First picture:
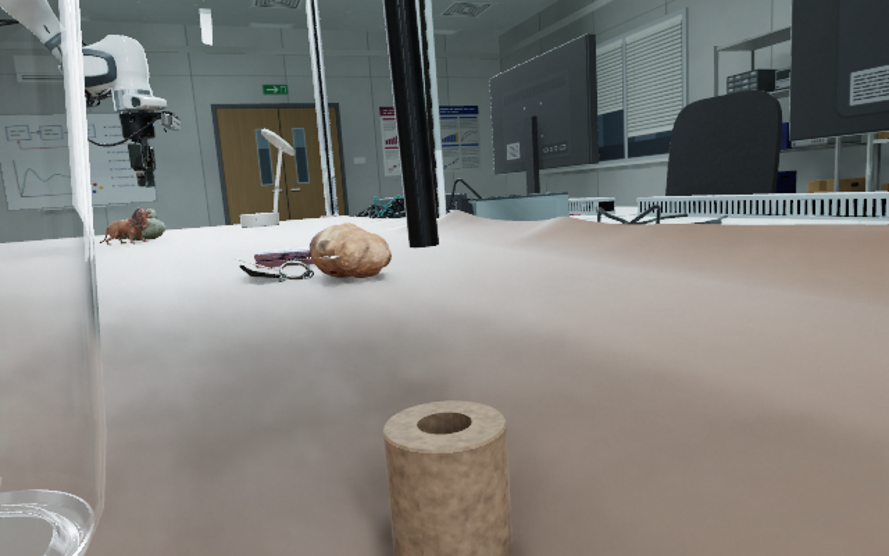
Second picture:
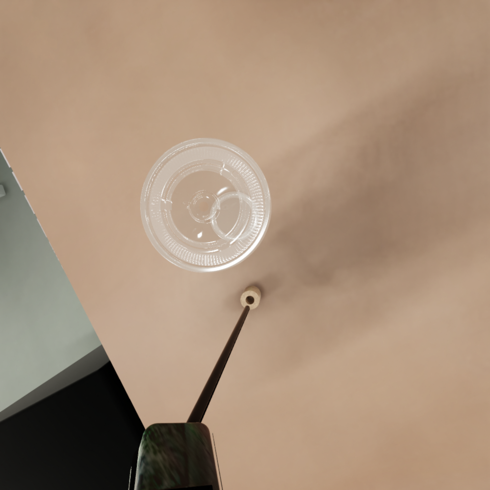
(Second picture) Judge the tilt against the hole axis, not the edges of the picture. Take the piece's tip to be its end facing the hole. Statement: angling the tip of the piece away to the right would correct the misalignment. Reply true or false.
false
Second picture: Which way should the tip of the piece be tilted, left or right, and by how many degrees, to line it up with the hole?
Left, 2 degrees
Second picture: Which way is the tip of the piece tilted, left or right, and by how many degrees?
Right, 2 degrees
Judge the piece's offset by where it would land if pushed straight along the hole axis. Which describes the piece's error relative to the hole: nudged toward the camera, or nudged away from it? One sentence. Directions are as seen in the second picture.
It's nudged toward the camera.
